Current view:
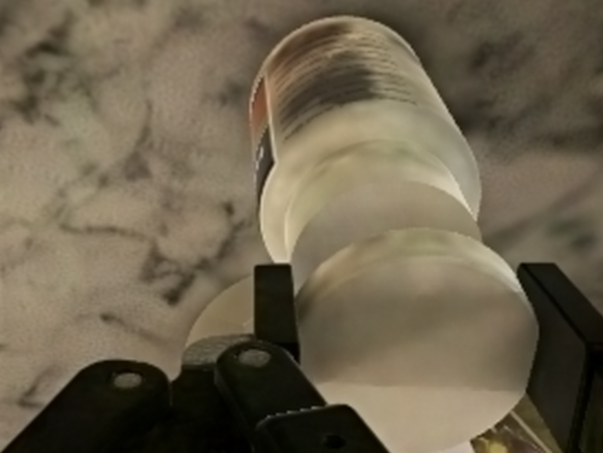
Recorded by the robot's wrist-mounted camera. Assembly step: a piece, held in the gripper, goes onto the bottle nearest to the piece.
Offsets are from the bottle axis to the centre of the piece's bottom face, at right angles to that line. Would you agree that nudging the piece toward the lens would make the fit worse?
No
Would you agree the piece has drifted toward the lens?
No
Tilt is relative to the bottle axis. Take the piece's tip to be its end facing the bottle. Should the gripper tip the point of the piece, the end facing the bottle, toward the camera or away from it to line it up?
Toward the camera
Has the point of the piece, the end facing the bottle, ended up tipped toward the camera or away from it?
Away from it
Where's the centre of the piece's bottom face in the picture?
(403, 334)
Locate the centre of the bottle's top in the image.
(385, 267)
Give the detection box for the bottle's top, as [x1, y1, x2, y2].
[289, 179, 482, 345]
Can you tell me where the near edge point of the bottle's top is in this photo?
(361, 184)
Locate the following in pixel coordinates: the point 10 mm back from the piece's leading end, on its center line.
(412, 364)
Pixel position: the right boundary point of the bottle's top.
(482, 239)
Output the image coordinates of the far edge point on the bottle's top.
(406, 340)
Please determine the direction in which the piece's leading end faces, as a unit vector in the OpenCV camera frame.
[-0.01, -0.58, 0.82]
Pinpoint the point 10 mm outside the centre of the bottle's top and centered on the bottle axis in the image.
(393, 294)
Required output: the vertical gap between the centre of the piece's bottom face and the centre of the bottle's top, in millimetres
19.6 mm
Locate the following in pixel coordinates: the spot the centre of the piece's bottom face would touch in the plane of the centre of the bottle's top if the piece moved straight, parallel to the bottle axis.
(387, 279)
